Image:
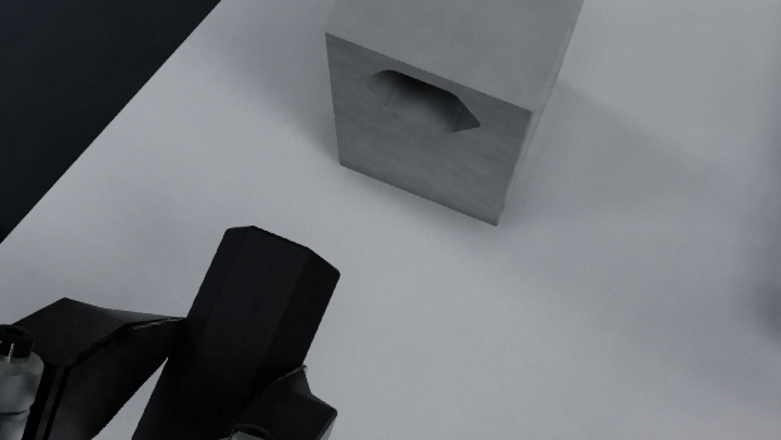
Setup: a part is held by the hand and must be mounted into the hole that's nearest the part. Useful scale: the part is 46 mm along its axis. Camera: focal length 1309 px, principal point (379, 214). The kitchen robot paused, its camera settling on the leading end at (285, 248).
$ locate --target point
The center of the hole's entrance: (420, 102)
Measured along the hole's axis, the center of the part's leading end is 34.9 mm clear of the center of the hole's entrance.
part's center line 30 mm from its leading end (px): (216, 403)
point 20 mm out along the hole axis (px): (379, 198)
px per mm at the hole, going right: 5.4
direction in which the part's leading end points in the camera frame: [0.38, -0.90, 0.23]
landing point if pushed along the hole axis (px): (360, 79)
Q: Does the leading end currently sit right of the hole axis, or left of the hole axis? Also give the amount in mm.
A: left, 12 mm
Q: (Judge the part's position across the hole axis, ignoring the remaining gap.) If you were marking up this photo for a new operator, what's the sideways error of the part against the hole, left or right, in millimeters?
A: Left, 12 mm
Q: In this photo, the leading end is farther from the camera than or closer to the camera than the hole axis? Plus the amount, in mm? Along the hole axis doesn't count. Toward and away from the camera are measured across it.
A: farther, 2 mm
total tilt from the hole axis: 1 degree
